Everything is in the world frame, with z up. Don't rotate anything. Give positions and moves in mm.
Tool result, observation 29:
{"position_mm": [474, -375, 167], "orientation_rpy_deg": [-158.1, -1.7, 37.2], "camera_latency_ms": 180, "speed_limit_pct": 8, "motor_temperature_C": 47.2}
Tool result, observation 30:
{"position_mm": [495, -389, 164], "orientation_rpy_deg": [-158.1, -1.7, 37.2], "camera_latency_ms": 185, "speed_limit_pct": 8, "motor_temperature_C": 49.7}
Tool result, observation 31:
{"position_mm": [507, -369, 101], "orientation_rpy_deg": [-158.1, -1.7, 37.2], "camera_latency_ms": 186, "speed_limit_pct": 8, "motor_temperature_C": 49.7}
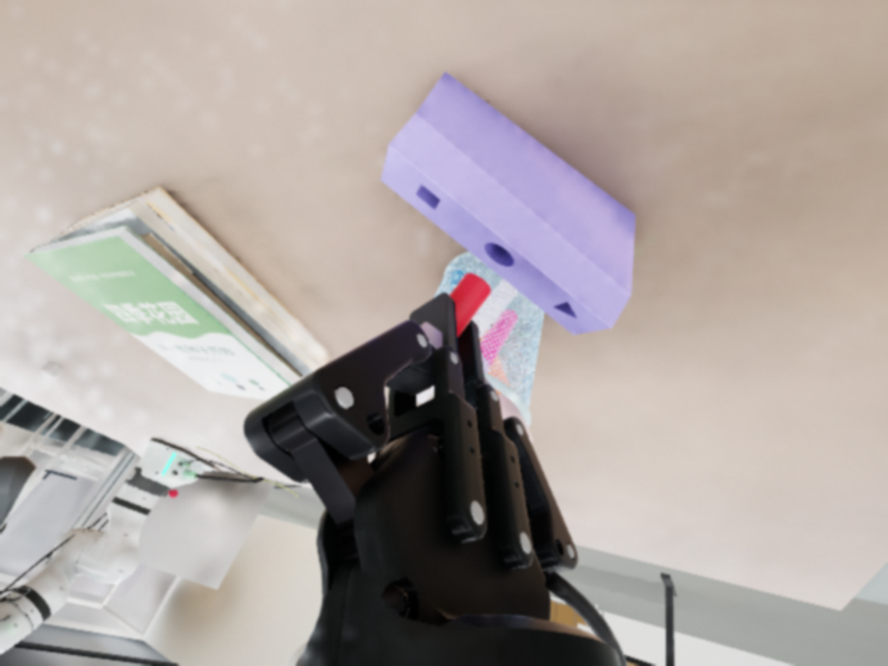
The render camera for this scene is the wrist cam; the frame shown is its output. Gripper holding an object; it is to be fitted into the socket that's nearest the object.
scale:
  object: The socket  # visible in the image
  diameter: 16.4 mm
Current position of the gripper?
[507, -369, 101]
